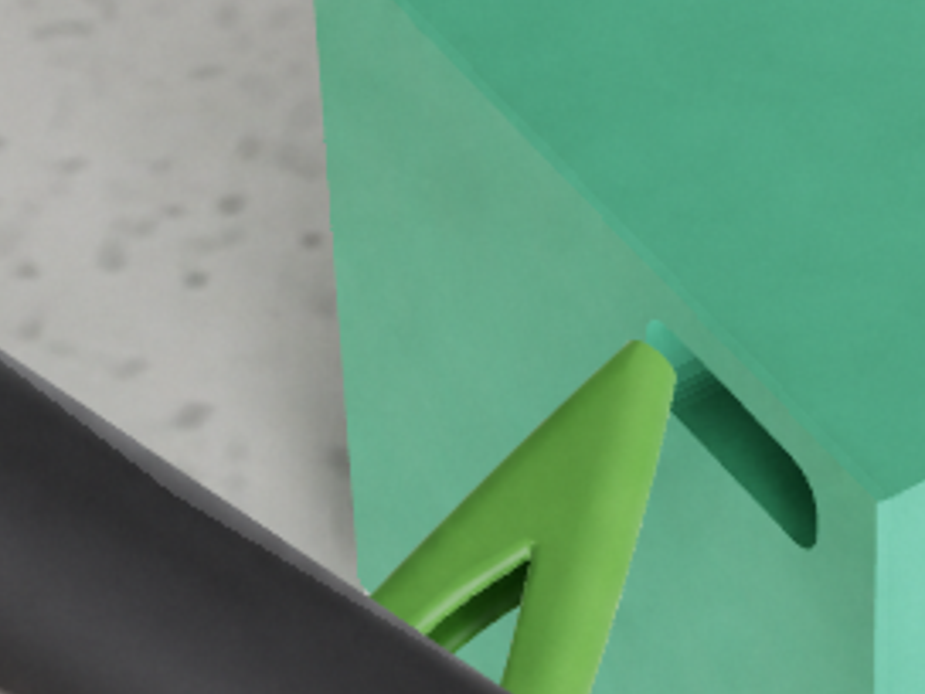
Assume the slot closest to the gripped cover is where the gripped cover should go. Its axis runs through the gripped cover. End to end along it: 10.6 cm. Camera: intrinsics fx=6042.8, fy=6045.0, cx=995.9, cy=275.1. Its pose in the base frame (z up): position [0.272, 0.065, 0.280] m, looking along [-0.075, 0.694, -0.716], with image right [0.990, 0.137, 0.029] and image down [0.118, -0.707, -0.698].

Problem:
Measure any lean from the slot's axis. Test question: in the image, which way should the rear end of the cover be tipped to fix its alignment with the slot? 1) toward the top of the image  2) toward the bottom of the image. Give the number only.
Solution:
1
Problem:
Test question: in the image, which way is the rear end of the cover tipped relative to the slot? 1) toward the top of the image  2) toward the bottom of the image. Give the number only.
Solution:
2
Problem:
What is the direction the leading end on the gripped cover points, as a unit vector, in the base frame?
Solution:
[0.38, 0.85, 0.36]
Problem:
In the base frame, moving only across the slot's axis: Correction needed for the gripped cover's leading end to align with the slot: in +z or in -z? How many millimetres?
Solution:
-z, 10.5 mm
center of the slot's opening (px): (730, 433)
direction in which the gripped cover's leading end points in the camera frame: [0.50, -0.81, 0.31]
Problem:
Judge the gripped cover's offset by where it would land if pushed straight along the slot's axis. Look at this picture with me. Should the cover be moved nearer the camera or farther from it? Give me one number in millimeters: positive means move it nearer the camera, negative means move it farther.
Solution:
-9.3 mm
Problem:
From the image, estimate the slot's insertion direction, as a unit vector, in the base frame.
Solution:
[0.72, 0.70, 0.00]
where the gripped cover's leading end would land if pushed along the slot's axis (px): (749, 312)
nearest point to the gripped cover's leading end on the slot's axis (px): (638, 480)
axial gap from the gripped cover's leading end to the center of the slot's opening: 5.8 mm
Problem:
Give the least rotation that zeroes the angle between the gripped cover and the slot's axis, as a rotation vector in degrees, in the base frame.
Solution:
[-15, 16, -21]
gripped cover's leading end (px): (654, 359)
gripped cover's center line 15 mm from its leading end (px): (497, 607)
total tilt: 30°
